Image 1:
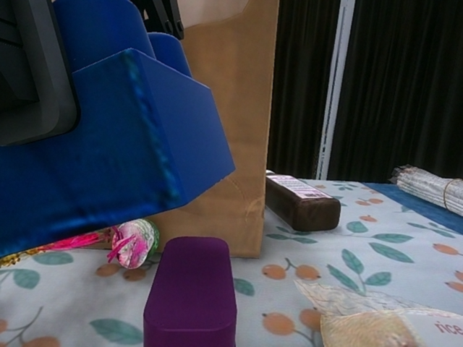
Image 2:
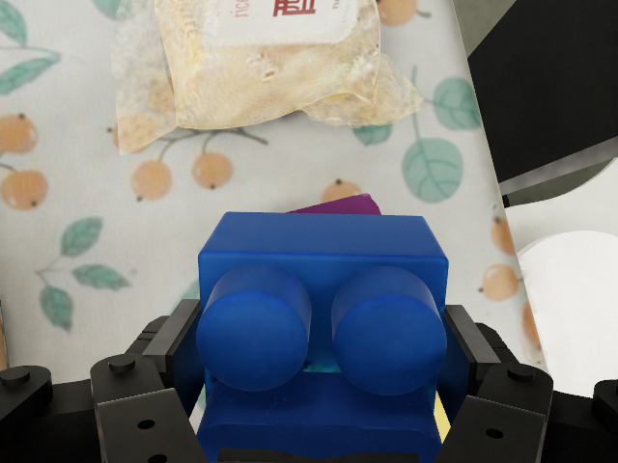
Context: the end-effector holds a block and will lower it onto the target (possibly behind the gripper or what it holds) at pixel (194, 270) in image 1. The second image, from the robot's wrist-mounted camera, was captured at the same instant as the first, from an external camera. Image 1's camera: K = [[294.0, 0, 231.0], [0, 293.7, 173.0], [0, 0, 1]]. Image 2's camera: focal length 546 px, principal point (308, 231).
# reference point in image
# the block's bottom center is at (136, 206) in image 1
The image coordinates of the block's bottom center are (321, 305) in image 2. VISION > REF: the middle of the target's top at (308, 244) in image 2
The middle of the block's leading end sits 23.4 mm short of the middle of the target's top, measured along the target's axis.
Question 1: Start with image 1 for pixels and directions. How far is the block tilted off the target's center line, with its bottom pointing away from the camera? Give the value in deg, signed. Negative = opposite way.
-12

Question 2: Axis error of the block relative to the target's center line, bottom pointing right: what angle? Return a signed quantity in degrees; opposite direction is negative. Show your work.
Bottom at (136, 206)
50 mm back along its center line: (87, 64)
If it were straight, that would be at (134, 52)
The difference has a component of 54.1 px left
At about 3.34 px/mm, that's 54.1 / 3.34 = 16.2 mm
Its top leans asin(16.2 / 50) = 19° that way, so its bottom points right
Answer: 19

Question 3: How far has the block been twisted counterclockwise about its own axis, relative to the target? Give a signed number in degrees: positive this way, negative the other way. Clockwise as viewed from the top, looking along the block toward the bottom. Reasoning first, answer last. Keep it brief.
Across its bottom, its midline runs from (63, 227) to (219, 181)
Matched to the target, that would run from (48, 234) to (222, 178)
So it's rolled about 15° clockwise
Answer: -15

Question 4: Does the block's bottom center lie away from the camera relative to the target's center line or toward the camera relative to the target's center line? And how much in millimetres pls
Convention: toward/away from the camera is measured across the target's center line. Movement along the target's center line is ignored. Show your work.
Bottom at (136, 206), target at (194, 270)
Gap along the axis ≈ 23.4 mm
Pushed straight on, it lands at (136, 267)
Its miss has a component of 6.4 px away from the camera
Scale that way ≈ 1.47 px/mm
Offset = 6.4 / 1.47 = 4.4 mm
Answer: away, 4.4 mm

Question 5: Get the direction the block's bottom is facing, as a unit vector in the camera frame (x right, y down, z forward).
[0.30, 0.95, 0.08]

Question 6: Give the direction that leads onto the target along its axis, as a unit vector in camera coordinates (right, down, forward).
[-0.06, 0.97, 0.22]

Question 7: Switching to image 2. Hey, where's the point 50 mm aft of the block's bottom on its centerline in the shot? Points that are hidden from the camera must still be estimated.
(319, 398)

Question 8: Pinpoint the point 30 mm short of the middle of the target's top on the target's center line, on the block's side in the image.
(311, 240)

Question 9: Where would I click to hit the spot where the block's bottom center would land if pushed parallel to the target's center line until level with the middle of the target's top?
(318, 300)

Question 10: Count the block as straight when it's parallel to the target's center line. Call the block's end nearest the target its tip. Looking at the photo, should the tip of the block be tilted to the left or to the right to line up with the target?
To the left.

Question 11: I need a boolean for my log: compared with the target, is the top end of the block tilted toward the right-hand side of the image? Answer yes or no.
no
